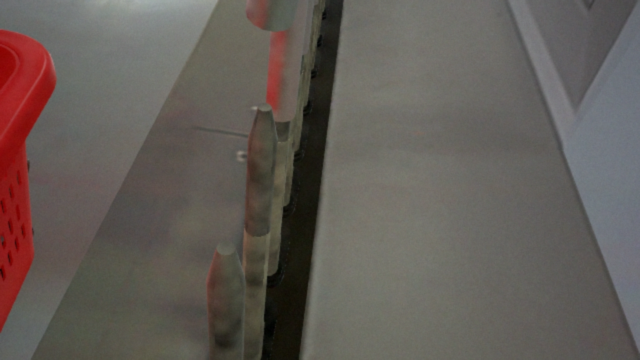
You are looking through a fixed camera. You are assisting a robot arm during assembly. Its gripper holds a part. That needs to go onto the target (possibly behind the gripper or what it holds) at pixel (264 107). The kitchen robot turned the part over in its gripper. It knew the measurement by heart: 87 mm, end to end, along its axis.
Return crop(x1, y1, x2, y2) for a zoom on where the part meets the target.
crop(170, 0, 340, 170)
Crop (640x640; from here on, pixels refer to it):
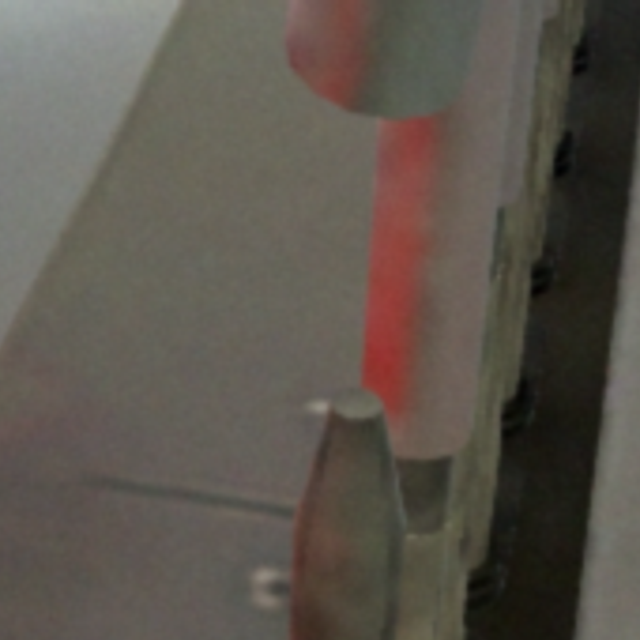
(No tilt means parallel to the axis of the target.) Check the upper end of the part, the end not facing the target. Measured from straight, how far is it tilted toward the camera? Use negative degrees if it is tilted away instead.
10.9°
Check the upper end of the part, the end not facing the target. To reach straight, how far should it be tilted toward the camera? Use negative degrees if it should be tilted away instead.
-10.9°
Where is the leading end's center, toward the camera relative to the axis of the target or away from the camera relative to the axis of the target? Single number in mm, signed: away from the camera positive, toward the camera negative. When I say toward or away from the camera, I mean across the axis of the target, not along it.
0.0
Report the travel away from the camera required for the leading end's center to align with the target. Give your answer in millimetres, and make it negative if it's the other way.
0.0
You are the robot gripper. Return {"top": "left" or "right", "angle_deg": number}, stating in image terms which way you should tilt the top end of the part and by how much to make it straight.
{"top": "left", "angle_deg": 5.8}
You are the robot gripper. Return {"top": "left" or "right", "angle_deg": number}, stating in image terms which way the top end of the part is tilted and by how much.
{"top": "right", "angle_deg": 5.8}
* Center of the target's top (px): (357, 402)
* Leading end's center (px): (377, 56)
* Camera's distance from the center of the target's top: 15.2 cm
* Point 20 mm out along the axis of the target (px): (371, 166)
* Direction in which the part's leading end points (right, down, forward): [-0.23, 0.56, 0.80]
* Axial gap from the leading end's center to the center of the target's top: 28.0 mm
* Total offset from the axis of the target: 0.1 mm
